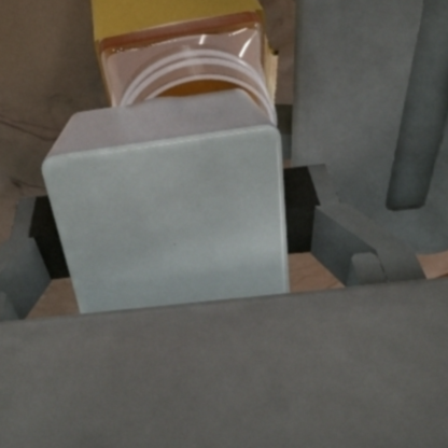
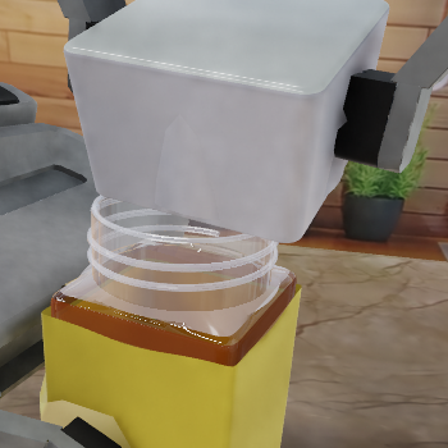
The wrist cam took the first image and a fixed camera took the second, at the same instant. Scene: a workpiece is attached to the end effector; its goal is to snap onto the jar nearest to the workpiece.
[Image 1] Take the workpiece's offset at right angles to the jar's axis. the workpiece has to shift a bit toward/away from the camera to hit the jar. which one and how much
toward, 1.9 mm
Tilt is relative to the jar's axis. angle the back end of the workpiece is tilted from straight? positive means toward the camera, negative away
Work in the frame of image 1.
+16.6°
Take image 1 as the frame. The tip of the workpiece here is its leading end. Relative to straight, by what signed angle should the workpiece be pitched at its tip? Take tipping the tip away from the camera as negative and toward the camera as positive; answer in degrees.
+16.6°
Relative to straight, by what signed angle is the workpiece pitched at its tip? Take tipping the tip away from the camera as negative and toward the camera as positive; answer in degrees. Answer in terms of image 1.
-16.6°
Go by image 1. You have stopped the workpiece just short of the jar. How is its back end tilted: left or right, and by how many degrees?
Left, 1.9°
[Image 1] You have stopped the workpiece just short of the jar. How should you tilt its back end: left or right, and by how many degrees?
Right, 1.9°
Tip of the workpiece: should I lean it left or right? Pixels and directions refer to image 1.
Left.
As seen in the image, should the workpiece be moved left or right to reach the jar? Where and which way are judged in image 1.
Right
